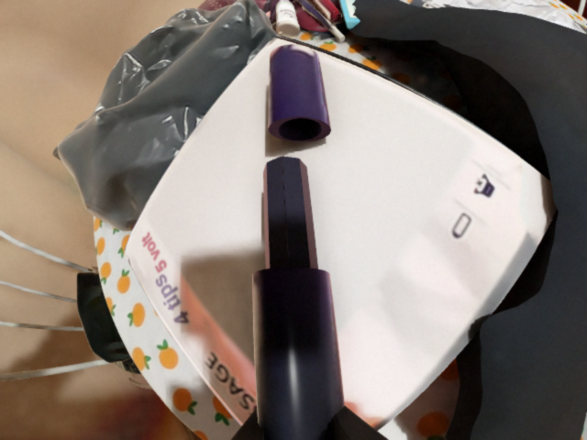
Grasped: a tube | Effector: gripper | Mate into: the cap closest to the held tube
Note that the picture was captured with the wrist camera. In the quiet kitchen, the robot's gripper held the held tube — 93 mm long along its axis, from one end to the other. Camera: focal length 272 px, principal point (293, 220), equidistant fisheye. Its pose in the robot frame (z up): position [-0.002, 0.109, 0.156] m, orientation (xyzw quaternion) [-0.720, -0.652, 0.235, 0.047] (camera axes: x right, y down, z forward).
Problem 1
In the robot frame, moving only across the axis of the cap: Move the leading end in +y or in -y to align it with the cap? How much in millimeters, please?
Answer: +y, 5 mm
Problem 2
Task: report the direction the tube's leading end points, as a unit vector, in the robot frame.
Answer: [-1.00, -0.04, -0.02]
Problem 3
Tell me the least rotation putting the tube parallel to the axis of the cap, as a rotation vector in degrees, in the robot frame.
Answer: [0, 11, -5]
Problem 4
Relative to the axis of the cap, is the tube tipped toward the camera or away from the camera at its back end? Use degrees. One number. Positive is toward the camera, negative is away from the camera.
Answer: 12
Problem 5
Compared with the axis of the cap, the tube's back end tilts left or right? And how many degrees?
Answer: right, 2°
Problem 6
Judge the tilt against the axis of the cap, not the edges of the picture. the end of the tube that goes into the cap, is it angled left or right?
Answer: left
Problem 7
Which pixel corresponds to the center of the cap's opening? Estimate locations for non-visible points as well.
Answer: (300, 130)
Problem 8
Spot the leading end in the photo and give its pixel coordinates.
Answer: (284, 169)
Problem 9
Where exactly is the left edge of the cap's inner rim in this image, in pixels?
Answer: (278, 131)
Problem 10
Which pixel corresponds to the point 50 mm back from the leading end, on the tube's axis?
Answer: (296, 338)
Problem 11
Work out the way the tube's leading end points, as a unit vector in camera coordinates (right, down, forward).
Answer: [-0.07, -0.90, 0.43]
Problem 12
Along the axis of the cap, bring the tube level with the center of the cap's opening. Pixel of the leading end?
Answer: (283, 131)
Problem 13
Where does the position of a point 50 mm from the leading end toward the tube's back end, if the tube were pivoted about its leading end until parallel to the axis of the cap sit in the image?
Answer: (292, 335)
